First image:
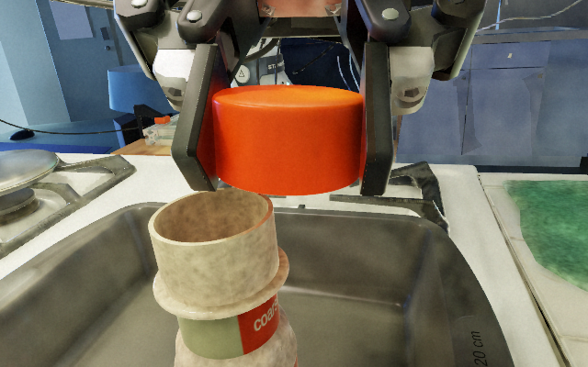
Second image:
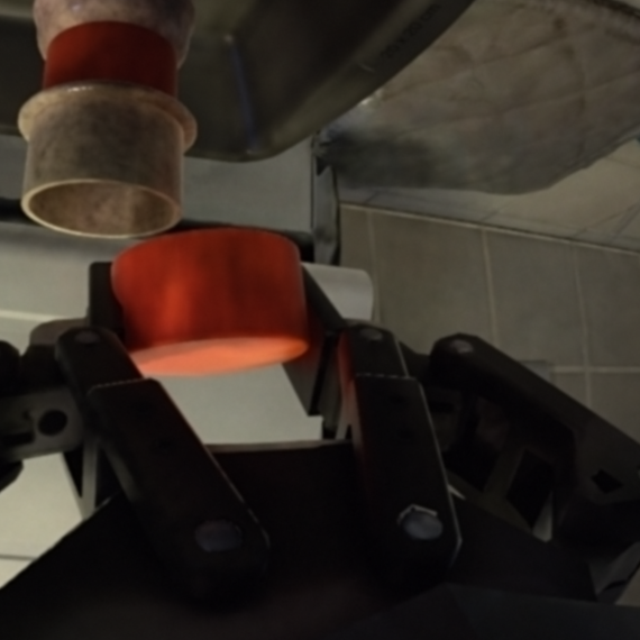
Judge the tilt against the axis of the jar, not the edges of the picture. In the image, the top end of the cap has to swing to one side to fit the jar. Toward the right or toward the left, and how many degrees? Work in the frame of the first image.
Toward the left, 5°

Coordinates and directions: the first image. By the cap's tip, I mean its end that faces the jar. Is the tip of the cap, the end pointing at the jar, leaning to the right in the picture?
No

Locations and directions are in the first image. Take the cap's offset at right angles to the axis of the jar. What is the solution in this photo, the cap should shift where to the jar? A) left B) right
A

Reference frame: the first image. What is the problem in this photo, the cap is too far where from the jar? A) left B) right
B

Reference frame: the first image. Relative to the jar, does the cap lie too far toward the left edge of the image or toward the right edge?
It lies too far toward the right edge.
